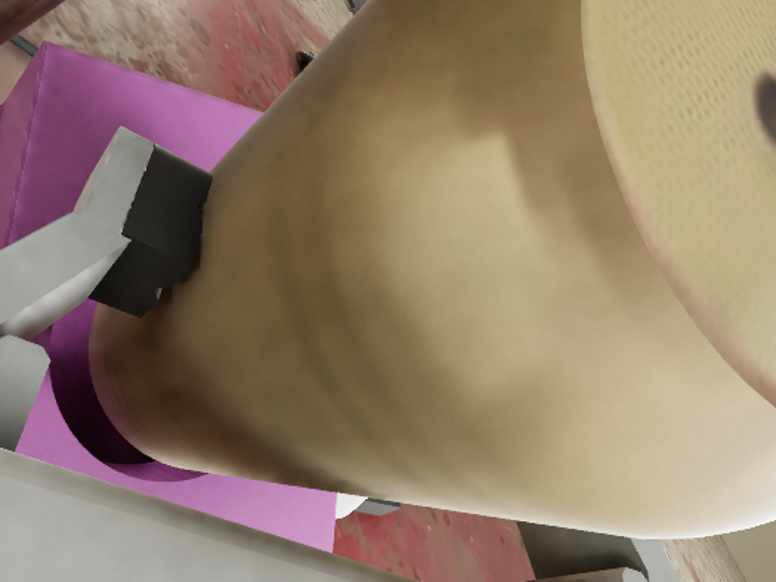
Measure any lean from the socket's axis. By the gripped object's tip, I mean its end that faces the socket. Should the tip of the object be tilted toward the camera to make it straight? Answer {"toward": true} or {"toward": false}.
{"toward": true}

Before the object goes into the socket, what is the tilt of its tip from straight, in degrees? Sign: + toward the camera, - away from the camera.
-4°

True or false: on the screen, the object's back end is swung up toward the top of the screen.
True

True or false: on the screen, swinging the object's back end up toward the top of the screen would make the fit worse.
True

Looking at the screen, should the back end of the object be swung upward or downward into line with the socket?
downward

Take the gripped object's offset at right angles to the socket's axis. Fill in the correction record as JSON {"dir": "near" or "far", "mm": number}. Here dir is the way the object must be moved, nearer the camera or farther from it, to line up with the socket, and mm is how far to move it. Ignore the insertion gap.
{"dir": "near", "mm": 3.4}

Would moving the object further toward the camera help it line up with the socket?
Yes

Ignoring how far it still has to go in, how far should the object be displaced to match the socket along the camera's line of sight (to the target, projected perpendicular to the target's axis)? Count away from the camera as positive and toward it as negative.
-3.4 mm
